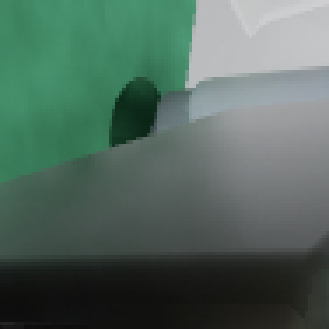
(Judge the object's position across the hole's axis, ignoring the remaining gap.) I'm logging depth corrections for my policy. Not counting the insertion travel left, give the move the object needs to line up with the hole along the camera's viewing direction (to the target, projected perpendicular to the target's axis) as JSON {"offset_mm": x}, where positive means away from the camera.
{"offset_mm": -2.3}

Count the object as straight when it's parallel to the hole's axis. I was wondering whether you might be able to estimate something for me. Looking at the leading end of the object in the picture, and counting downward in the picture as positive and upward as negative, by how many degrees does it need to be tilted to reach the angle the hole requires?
-9°

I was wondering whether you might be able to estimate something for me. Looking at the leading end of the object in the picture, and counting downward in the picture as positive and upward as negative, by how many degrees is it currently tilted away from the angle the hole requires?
+9°

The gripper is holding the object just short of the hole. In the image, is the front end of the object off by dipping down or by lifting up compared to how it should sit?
down
